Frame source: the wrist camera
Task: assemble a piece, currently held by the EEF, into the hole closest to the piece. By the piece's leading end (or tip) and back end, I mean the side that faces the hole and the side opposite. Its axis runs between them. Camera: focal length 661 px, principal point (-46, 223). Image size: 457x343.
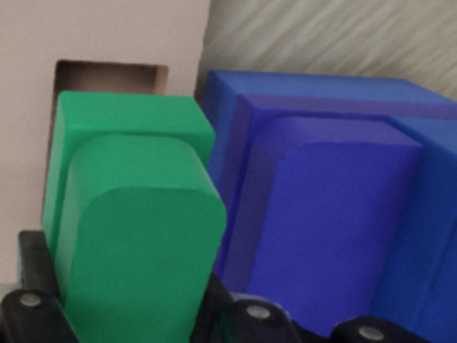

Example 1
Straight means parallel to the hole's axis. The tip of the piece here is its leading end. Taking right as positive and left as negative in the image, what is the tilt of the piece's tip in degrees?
-2°

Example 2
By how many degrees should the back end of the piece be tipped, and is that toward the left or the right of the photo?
2°, toward the left.

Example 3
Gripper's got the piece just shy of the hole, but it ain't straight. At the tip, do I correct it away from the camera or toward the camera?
Away

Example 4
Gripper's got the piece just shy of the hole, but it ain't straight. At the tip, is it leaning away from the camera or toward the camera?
Toward

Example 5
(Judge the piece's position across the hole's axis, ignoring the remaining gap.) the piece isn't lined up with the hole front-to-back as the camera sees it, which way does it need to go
back, away from the camera

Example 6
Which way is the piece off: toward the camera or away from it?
Toward the camera, 3.2 mm.
